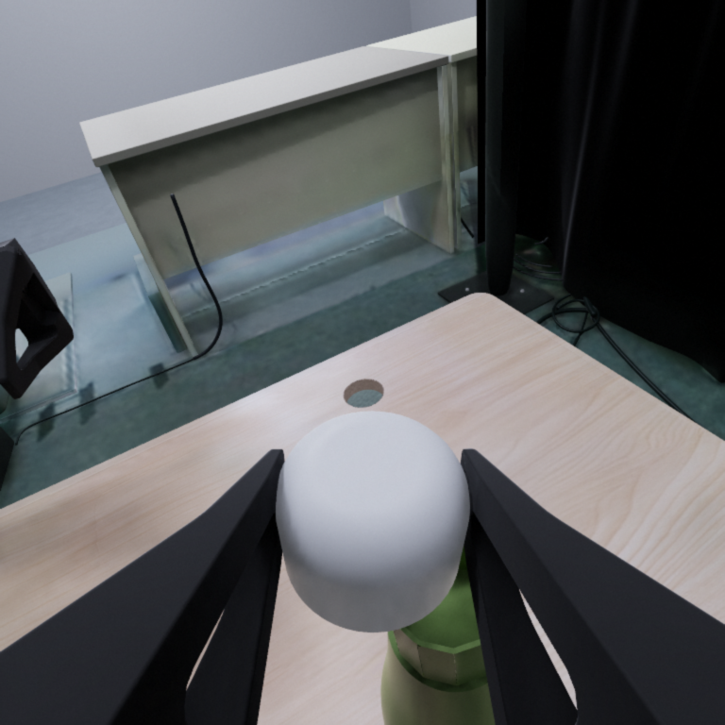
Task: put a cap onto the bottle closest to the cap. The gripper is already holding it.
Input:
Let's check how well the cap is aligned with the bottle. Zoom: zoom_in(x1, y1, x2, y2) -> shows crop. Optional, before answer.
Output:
zoom_in(140, 285, 580, 725)
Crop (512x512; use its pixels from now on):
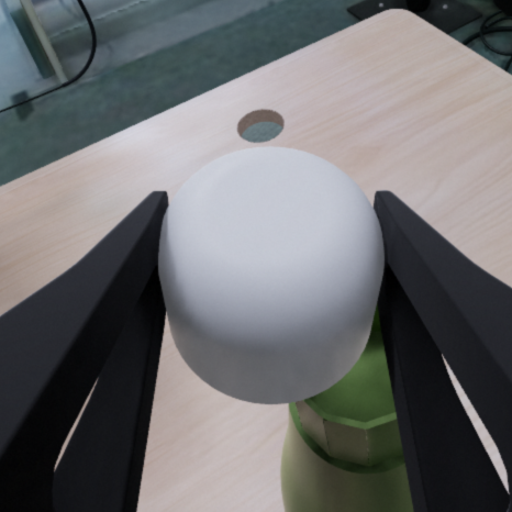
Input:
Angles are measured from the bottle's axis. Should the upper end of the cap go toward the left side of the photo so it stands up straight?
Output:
Yes
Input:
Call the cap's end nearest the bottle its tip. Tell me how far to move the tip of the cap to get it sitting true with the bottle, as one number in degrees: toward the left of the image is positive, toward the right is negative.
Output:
-9°
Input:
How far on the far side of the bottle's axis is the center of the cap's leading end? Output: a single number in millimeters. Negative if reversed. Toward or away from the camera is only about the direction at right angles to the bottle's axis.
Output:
-1
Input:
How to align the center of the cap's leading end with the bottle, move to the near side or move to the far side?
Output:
far side
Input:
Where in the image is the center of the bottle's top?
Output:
(355, 346)
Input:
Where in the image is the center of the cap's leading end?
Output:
(270, 297)
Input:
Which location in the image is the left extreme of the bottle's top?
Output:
(281, 358)
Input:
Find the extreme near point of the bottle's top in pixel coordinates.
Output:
(374, 428)
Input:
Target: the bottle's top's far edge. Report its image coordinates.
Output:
(340, 279)
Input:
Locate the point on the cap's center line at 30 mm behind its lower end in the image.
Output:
(272, 207)
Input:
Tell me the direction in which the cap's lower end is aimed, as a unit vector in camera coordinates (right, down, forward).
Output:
[0.00, 0.77, 0.64]
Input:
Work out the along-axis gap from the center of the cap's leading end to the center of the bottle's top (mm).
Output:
31 mm
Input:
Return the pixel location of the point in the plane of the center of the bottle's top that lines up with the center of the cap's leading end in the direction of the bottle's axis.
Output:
(287, 363)
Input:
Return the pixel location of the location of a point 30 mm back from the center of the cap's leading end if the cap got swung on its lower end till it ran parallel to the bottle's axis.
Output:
(246, 210)
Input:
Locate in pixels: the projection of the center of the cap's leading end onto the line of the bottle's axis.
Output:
(349, 277)
